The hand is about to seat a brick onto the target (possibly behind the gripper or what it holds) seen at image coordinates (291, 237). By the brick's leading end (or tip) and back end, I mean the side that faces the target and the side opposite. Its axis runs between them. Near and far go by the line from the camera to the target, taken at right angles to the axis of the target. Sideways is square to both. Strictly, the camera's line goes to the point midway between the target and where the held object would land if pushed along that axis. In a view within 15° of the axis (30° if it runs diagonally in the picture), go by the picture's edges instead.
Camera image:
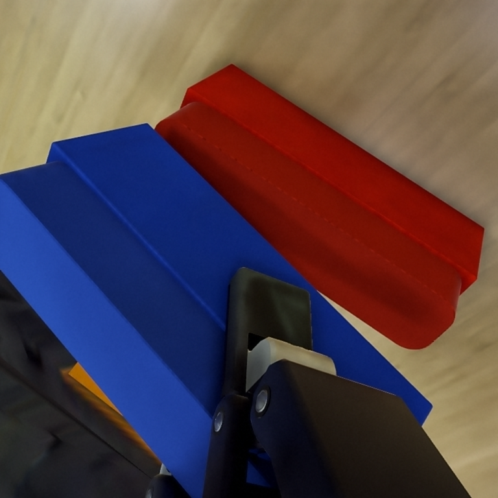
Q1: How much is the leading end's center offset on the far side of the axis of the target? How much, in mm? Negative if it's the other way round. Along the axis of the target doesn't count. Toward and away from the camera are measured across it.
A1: 6.0
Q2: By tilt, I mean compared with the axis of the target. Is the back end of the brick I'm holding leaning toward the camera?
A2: Yes.
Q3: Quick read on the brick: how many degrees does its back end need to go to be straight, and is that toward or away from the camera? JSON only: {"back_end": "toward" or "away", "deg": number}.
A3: {"back_end": "away", "deg": 2.4}
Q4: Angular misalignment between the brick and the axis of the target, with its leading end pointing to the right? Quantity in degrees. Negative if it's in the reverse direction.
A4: 13.9
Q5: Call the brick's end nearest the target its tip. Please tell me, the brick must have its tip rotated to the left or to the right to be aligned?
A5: To the left.
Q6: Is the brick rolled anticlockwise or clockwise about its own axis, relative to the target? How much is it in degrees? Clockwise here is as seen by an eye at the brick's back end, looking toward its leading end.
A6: Clockwise, 2.6°
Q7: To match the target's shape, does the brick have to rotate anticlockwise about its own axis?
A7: Yes
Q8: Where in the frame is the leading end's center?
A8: [255, 282]
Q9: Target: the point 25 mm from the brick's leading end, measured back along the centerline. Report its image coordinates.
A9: [207, 314]
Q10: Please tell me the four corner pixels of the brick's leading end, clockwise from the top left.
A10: [146, 121], [434, 406], [370, 452], [118, 188]
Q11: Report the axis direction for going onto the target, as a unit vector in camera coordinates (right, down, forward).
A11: [0.40, -0.50, 0.77]
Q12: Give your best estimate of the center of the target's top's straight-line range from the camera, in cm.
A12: 19.4 cm
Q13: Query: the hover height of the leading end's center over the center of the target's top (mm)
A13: 23.8 mm
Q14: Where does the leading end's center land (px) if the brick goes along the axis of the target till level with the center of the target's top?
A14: [281, 246]
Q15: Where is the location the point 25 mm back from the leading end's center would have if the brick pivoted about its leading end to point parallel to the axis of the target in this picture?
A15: [221, 329]
